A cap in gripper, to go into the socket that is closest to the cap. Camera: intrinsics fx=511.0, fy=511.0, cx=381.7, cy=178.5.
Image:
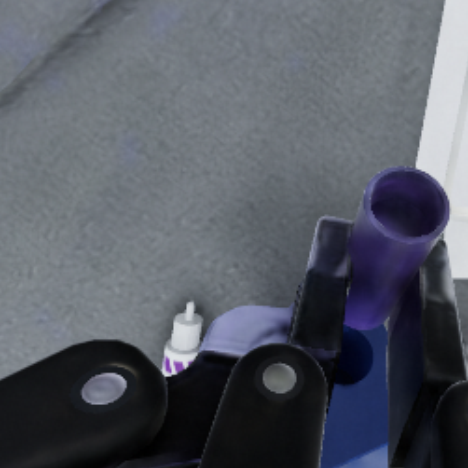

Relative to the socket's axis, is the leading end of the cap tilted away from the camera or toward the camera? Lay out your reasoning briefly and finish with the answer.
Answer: Leading end at x=362, y=298
30 mm back along its center line: x=388, y=243
If it were straight, that would be at x=390, y=216
The difference has a component of 24.1 px toward the camera
At about 4.15 px/mm, that's 24.1 / 4.15 = 5.8 mm
Its rear end leans asin(5.8 / 30) = 11° that way, so its leading end points away from the camera
Final answer: away

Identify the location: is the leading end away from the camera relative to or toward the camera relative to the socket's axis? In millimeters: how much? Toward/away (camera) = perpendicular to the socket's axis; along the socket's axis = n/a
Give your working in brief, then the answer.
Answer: Leading end at x=362, y=298, socket at x=343, y=354
Gap along the axis ≈ 33.1 mm
Pushed straight in, it lands at x=341, y=361
Its miss has a component of 7.2 px toward the camera
Scale that way ≈ 3.46 px/mm
Offset = 7.2 / 3.46 = 2.1 mm
Final answer: toward, 2.1 mm

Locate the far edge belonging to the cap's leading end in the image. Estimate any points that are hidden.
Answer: x=371, y=271

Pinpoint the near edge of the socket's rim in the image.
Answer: x=333, y=383

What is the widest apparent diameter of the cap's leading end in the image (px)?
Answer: 63 px

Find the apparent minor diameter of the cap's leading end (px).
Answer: 60 px

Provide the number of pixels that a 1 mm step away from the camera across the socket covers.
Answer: 3.4

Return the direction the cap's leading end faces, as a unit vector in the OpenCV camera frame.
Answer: [-0.19, 0.53, 0.83]

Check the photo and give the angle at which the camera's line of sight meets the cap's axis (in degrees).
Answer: 21 degrees

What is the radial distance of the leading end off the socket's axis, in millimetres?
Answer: 2.1 mm
